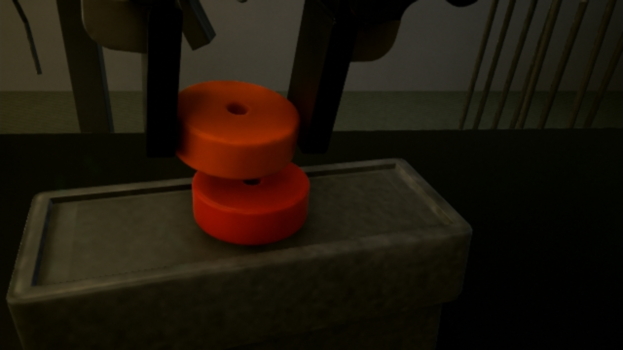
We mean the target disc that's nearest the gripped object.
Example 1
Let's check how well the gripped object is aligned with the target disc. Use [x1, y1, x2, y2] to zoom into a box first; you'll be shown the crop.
[110, 50, 360, 300]
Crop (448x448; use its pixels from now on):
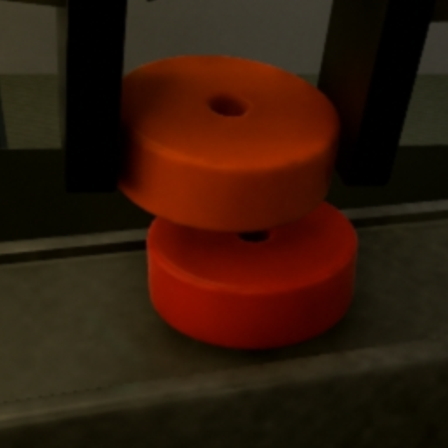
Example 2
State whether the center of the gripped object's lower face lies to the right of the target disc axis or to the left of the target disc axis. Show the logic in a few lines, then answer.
Lower end at (221, 169), target disc at (254, 230)
Gap along the axis ≈ 11.0 mm
Pushed straight on, it lands at (222, 230)
Its miss has a component of 31.8 px left
Scale that way ≈ 6.24 px/mm
Offset = 31.8 / 6.24 = 5.1 mm
=> Left
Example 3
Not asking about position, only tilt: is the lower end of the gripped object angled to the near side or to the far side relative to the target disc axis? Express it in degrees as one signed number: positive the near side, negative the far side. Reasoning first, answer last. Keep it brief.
If it were straight, the gripped object would be seen about 63° from end-on
It's seen about 57° from end-on
Its top leans 63 - 57 = 6° to the near side, so its lower end points to the far side
=> -6
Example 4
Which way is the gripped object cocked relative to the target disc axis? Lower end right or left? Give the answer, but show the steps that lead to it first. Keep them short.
Lower end at (221, 169)
10 mm back along its center line: (227, 113)
If it were straight, that would be at (220, 109)
The difference has a component of 7.1 px right
At about 6.8 px/mm, that's 7.1 / 6.8 = 1.0 mm
Its top leans asin(1.0 / 10) = 6° that way, so its lower end points left
=> Left
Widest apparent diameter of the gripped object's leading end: 222 px
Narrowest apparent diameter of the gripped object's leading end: 120 px
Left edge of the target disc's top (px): (146, 230)
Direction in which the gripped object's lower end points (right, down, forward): [-0.19, 0.80, 0.57]
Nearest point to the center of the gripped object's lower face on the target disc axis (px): (254, 169)
